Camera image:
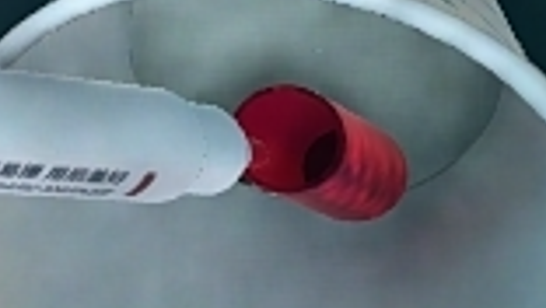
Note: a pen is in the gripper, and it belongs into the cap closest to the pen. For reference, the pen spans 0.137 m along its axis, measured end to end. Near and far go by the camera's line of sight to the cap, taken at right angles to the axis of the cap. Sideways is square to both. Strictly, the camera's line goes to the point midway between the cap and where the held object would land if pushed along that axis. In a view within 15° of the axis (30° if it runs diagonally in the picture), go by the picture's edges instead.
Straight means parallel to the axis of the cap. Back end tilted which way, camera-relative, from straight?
Away from the camera.
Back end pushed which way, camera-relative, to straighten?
Toward the camera.
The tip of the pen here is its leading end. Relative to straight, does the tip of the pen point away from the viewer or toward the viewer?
toward
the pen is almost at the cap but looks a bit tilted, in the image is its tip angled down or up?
its tip is angled up.
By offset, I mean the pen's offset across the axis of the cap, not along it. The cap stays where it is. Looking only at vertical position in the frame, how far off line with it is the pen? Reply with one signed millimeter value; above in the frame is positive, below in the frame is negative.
-3.5 mm
